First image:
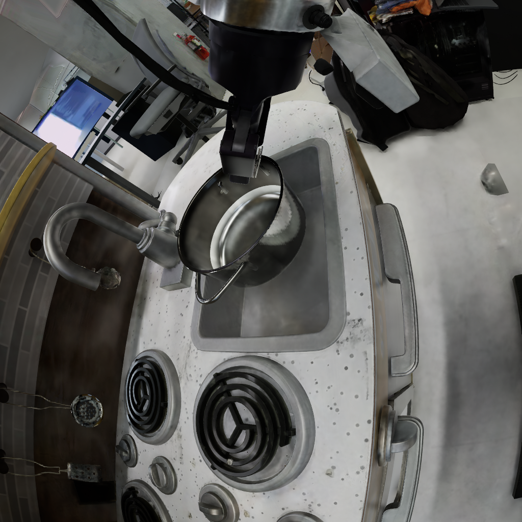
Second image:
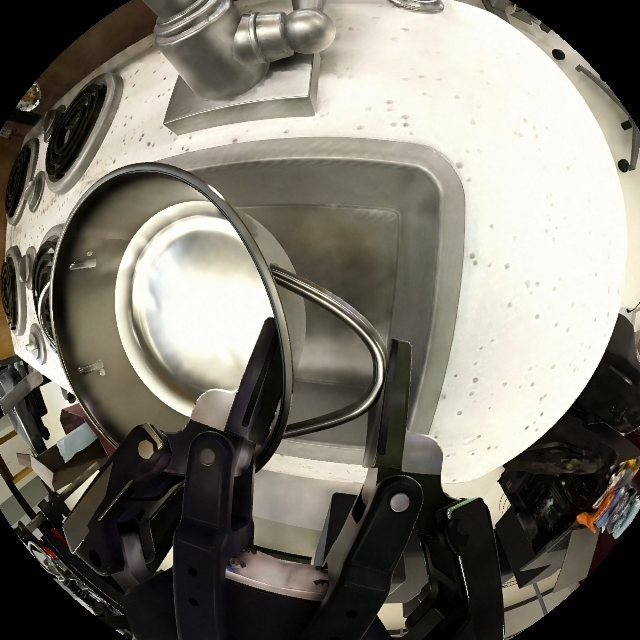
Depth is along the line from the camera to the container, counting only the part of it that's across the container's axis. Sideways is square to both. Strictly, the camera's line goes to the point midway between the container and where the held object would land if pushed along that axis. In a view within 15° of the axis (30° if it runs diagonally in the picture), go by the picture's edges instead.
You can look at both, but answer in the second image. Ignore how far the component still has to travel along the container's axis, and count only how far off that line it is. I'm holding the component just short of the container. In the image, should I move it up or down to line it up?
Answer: up
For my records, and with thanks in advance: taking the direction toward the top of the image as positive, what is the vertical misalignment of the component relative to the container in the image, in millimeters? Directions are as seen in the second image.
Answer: -2.4 mm
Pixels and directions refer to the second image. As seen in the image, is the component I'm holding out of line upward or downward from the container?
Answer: downward
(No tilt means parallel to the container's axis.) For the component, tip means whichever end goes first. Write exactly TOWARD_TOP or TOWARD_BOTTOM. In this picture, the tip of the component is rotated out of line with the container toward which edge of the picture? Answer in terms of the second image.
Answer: TOWARD_TOP
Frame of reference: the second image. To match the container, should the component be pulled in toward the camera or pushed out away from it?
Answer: Pulled in
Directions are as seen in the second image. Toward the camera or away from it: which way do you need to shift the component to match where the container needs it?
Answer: Toward
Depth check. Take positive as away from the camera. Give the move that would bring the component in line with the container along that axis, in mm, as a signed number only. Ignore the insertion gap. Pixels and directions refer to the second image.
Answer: -8.8
